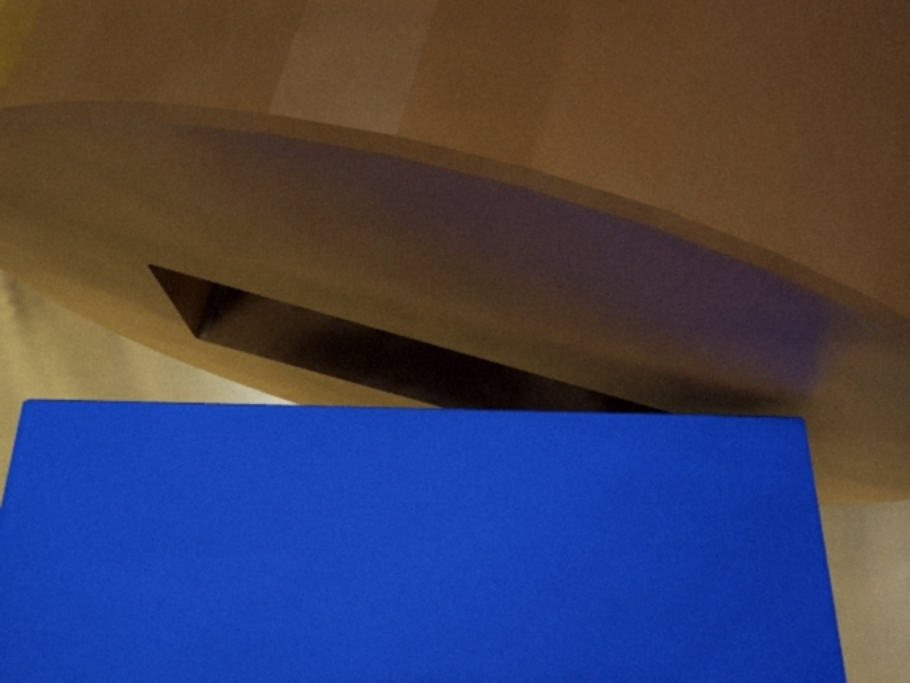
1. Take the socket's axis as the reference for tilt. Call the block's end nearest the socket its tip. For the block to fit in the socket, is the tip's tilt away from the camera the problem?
Yes
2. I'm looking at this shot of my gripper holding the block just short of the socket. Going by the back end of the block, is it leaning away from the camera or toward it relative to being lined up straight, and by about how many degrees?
Toward the camera, 8°
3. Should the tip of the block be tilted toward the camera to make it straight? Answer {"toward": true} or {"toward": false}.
{"toward": true}
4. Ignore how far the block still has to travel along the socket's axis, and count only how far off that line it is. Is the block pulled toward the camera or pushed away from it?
pulled
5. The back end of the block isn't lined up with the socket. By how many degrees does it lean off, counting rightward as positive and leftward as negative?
+13°
